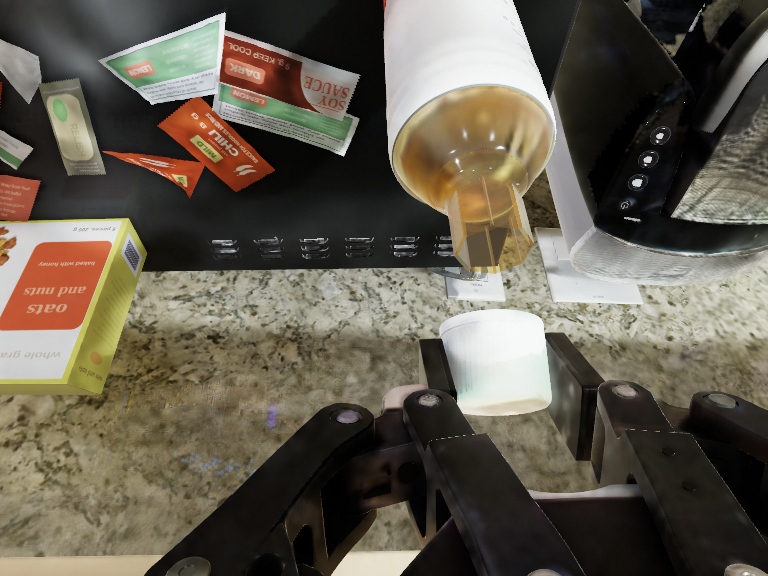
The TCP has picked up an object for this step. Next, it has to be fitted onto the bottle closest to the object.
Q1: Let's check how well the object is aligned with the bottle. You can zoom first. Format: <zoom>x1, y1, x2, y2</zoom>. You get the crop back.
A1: <zoom>350, 170, 670, 490</zoom>
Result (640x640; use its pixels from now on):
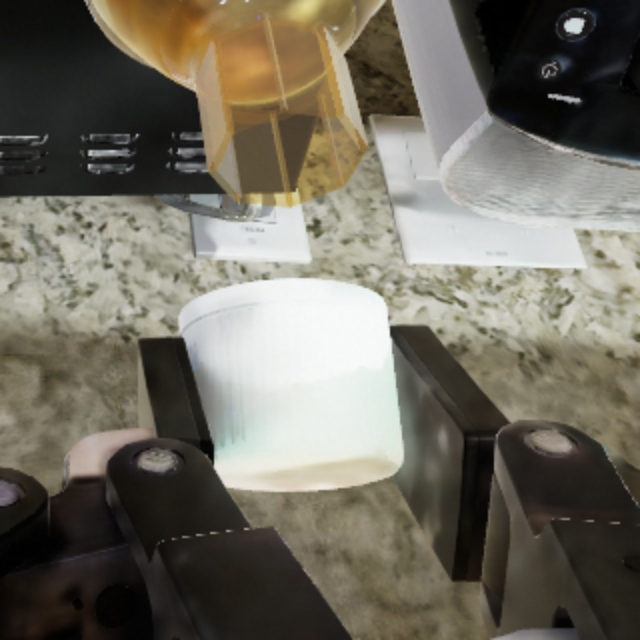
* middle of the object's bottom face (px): [280, 314]
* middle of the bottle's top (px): [287, 160]
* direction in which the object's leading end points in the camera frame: [0.02, -0.91, 0.41]
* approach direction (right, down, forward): [-0.04, -0.80, 0.60]
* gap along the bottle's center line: 28.4 mm
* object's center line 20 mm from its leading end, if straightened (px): [301, 431]
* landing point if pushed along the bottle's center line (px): [254, 174]

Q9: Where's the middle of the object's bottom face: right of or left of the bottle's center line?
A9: left

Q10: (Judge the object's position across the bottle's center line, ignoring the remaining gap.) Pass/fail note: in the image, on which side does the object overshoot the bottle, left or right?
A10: Left

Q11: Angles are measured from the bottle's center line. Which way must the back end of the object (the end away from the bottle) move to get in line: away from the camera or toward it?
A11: Toward it

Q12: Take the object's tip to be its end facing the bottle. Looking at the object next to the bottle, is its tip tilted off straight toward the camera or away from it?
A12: Its tip is tilted off toward the camera.

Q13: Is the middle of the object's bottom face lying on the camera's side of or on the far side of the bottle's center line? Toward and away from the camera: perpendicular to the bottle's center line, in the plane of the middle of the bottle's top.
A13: far side

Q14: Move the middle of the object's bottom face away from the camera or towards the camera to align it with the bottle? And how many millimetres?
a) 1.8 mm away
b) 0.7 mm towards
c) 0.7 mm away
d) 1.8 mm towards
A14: d

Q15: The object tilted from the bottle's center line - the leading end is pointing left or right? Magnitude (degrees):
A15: right, 6 degrees

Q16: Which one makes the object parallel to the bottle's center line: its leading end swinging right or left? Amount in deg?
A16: left, 6 degrees
